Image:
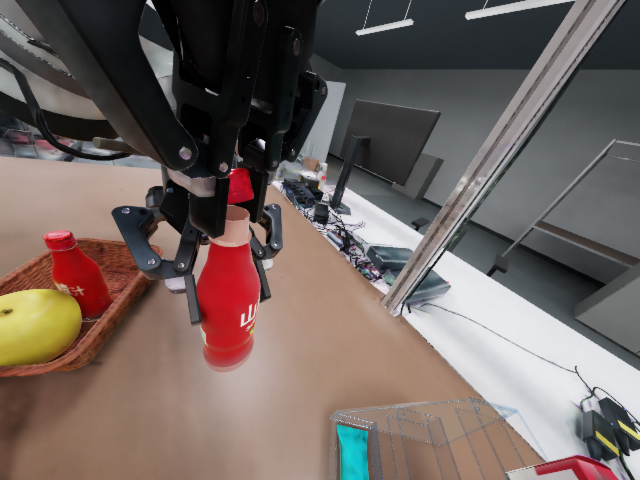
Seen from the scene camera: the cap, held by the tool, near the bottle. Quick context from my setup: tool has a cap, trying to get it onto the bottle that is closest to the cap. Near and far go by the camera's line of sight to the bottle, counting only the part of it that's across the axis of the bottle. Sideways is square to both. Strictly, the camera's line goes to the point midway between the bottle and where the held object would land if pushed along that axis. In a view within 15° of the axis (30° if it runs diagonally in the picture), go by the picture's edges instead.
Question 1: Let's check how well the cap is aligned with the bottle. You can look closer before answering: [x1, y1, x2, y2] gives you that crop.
[180, 150, 280, 250]
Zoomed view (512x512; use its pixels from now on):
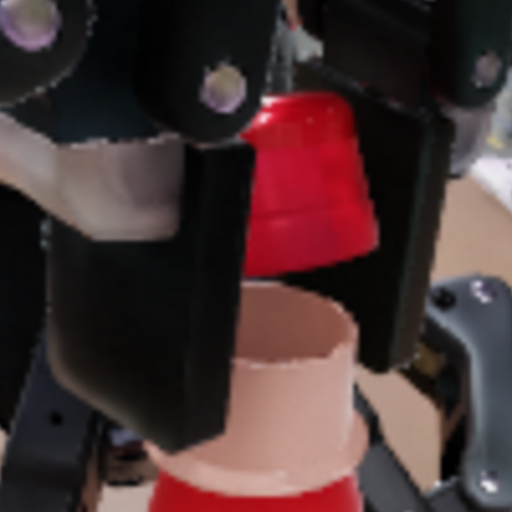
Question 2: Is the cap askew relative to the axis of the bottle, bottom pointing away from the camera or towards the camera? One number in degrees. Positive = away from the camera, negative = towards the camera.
-15
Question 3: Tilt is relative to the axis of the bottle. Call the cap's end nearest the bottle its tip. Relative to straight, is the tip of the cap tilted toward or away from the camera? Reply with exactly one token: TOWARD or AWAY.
TOWARD
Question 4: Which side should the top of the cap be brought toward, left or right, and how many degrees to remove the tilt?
Right, 14°
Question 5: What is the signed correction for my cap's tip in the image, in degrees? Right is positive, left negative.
-14°
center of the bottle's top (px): (262, 320)
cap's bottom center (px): (266, 257)
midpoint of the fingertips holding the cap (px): (251, 362)
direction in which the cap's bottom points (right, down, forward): [0.07, 0.92, 0.39]
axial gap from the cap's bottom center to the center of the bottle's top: 9.1 mm
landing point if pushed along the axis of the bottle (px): (264, 320)
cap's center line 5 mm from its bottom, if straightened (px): (267, 220)
